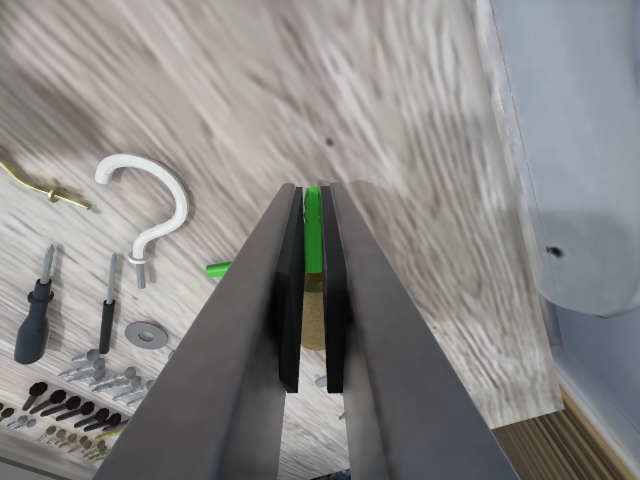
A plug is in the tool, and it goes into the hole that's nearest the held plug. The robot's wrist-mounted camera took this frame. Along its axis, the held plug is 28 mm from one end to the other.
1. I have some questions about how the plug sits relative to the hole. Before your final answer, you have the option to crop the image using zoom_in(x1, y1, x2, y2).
zoom_in(230, 170, 400, 340)
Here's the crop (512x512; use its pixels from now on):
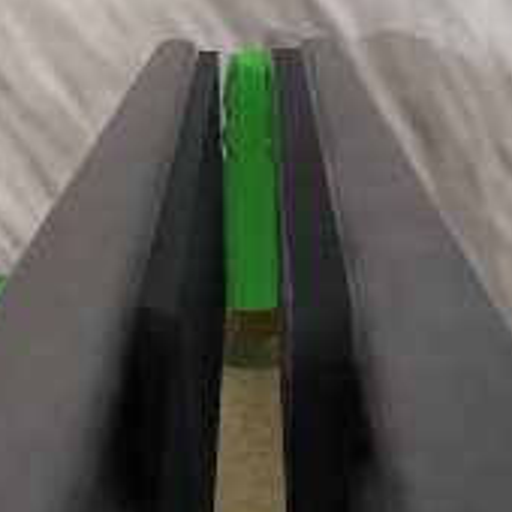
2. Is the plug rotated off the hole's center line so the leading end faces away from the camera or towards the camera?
towards
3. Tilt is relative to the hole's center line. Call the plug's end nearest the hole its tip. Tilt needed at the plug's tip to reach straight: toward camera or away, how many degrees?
Away, 23°
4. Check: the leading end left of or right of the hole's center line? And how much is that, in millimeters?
left, 0.2 mm
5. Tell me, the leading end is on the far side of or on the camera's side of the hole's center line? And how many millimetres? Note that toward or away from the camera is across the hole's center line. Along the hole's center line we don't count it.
camera's side, 4.2 mm
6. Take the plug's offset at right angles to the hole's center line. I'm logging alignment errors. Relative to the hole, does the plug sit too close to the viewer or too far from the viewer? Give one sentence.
It sits too close to the viewer.
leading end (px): (254, 302)
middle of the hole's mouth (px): (257, 319)
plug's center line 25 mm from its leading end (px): (249, 80)
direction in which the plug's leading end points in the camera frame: [0.02, 0.99, 0.16]
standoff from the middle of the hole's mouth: 6.0 mm
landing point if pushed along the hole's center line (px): (256, 342)
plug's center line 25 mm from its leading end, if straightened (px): (247, 100)
